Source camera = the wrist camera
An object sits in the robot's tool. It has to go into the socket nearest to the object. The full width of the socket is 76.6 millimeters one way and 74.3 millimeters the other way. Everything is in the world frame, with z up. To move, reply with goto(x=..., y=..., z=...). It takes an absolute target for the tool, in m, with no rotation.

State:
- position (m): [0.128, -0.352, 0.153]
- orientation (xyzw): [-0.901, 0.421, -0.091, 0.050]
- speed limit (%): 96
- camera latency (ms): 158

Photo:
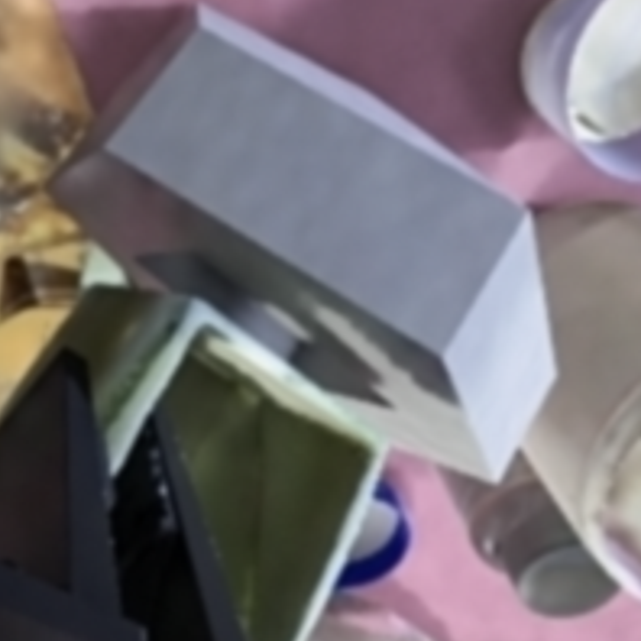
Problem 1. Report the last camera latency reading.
158 ms
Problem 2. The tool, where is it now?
[0.128, -0.352, 0.153]
